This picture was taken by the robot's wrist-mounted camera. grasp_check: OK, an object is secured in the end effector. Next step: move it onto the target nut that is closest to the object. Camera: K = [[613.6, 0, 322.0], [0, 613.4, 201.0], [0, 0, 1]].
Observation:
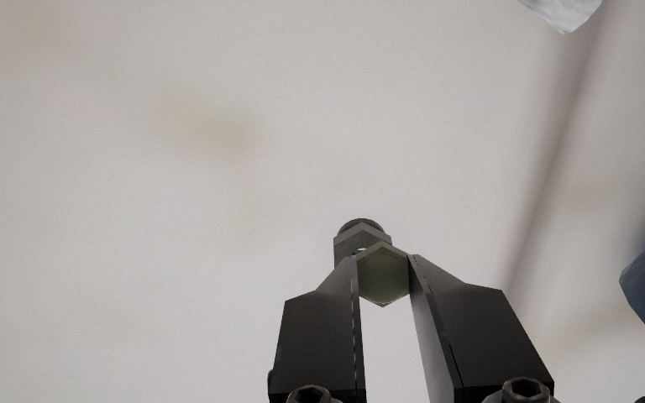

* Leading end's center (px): [381, 269]
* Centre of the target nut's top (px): [363, 261]
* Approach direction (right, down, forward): [0.01, -0.35, 0.94]
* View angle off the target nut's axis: 26°
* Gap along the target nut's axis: 8.3 mm
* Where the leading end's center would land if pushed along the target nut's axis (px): [378, 253]
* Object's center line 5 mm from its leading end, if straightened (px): [383, 279]
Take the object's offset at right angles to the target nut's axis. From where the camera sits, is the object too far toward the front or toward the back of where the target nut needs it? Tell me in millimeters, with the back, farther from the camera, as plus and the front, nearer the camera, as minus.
-1.7 mm
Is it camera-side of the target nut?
Yes.
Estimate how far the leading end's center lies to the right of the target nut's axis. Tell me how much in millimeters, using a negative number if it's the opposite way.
3.8
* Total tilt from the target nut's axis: 0°
